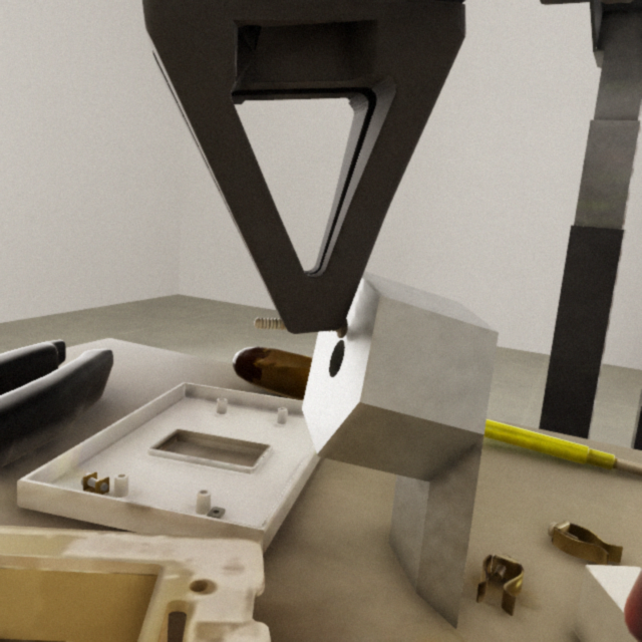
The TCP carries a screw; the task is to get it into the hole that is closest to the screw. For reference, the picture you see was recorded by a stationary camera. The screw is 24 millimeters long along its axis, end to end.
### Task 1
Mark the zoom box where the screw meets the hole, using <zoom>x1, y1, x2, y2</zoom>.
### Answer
<zoom>230, 240, 400, 410</zoom>
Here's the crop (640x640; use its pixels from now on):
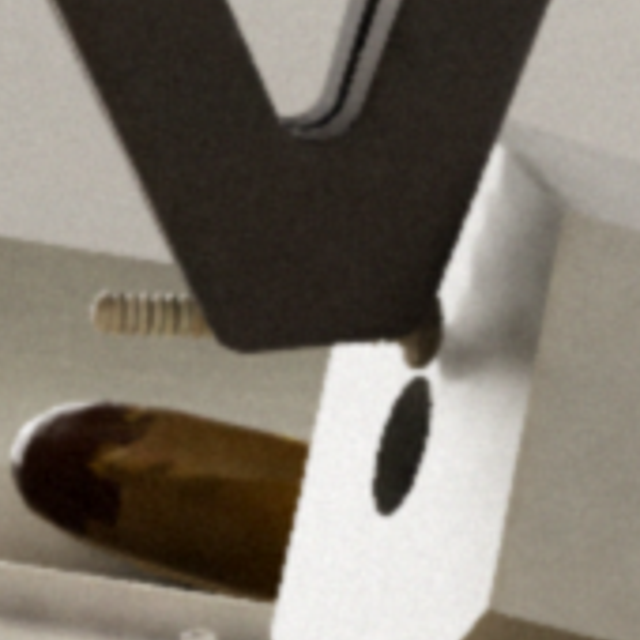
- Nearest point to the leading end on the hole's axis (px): (389, 442)
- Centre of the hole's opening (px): (401, 446)
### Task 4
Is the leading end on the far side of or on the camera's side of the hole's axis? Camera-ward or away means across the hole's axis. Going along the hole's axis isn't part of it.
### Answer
Camera's side
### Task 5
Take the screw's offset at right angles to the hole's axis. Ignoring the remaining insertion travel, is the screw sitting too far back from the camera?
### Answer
No.
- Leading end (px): (436, 325)
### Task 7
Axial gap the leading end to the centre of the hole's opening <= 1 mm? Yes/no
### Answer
Yes
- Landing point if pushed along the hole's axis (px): (449, 329)
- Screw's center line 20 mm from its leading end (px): (155, 315)
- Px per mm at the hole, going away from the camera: 4.4
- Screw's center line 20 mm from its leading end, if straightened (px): (169, 246)
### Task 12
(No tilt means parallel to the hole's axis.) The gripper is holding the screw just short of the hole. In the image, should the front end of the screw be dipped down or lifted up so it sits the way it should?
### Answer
down
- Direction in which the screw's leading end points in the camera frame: [0.98, 0.04, 0.21]
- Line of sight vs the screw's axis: 76°
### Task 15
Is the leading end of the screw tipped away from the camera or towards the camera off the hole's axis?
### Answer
Towards
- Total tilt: 14°
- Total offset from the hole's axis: 9.4 mm
